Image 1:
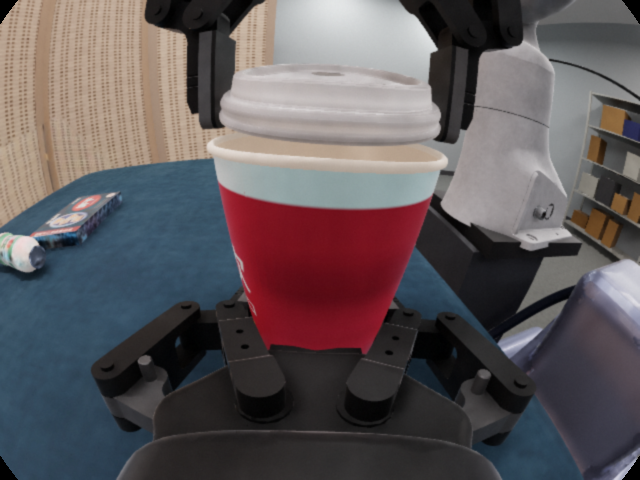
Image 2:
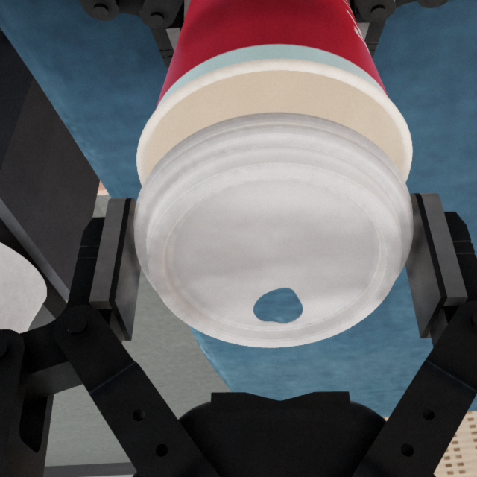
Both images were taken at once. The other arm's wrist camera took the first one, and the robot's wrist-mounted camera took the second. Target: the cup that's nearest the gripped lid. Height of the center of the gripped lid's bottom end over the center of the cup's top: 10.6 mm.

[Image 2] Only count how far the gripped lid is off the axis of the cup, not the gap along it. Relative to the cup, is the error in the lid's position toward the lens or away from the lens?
Away from the lens
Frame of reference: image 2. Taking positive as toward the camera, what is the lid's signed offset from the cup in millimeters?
-14.4 mm
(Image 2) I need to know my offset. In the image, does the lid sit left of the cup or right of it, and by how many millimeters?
Left of it, 1.1 mm
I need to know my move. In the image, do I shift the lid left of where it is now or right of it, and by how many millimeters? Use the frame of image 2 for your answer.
Right of it, 1.1 mm
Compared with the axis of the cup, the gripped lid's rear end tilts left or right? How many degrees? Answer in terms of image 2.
0.7 degrees right
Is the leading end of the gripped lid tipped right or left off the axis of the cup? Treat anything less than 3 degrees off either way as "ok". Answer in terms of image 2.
ok
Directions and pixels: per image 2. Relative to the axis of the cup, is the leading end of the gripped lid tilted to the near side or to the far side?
Far side
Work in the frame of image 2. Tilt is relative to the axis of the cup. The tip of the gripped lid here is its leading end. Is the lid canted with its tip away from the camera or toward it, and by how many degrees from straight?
Tip away from the camera, 13.3°
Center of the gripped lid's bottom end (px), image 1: (330, 107)
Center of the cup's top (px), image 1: (328, 137)
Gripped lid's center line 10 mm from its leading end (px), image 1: (332, 82)
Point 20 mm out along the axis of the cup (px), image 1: (331, 79)
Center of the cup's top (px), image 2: (273, 178)
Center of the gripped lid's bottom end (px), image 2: (271, 236)
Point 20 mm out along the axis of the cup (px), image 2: (275, 233)
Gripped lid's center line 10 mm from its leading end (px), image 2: (273, 258)
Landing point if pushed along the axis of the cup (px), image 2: (270, 209)
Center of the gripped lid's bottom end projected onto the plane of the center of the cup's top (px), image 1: (329, 133)
